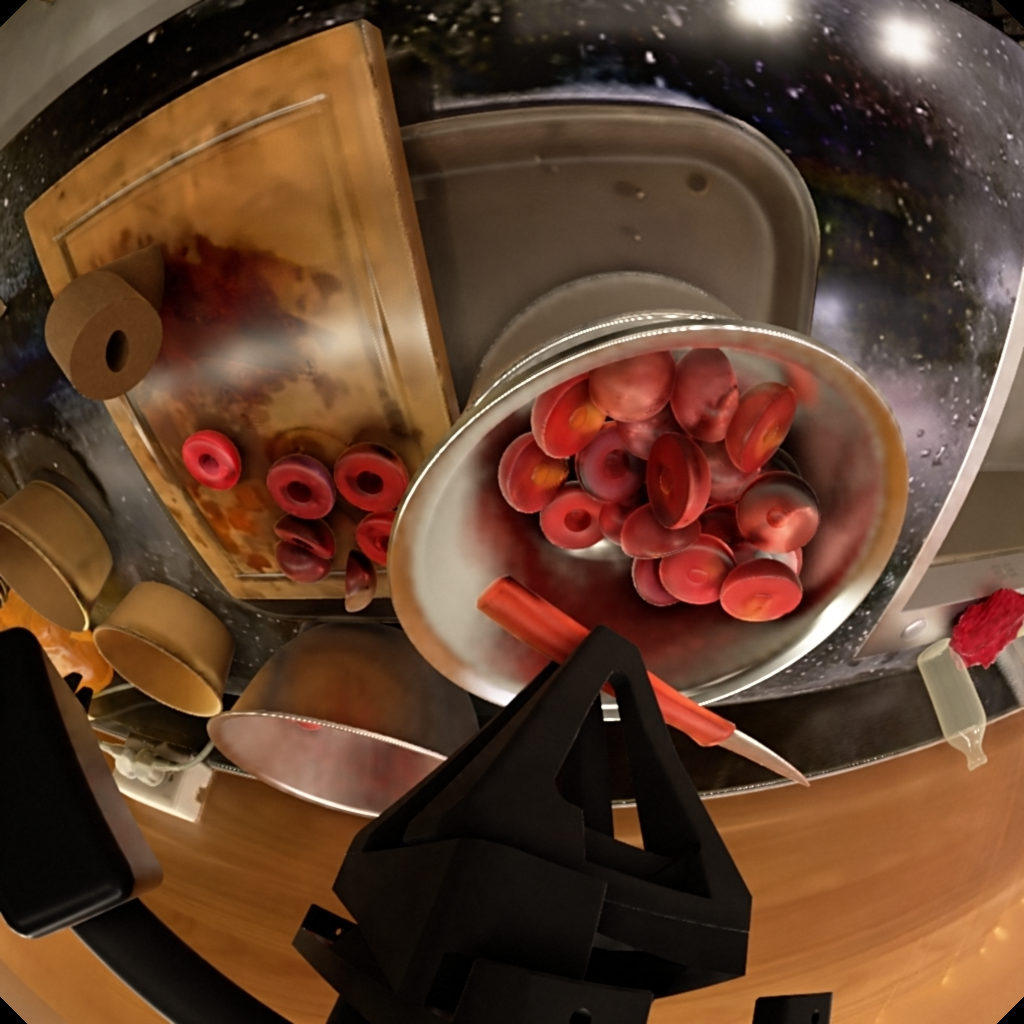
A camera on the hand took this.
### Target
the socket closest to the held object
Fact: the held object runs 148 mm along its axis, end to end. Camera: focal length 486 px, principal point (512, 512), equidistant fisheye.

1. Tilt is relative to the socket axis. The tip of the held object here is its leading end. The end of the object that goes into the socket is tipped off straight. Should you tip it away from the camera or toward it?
away

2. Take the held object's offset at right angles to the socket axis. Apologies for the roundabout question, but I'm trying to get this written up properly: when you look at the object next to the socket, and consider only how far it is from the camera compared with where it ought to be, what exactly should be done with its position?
Move it closer to the camera

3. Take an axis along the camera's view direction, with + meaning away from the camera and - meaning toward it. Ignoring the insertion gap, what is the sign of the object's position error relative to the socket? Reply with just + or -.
+
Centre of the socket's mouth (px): (117, 351)
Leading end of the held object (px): (486, 589)
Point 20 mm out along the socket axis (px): (141, 377)
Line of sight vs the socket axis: 38°
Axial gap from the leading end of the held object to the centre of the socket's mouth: 148.0 mm
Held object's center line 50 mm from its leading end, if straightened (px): (634, 695)
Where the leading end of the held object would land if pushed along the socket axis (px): (165, 326)
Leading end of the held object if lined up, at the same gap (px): (442, 647)
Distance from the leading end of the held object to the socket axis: 20.9 mm
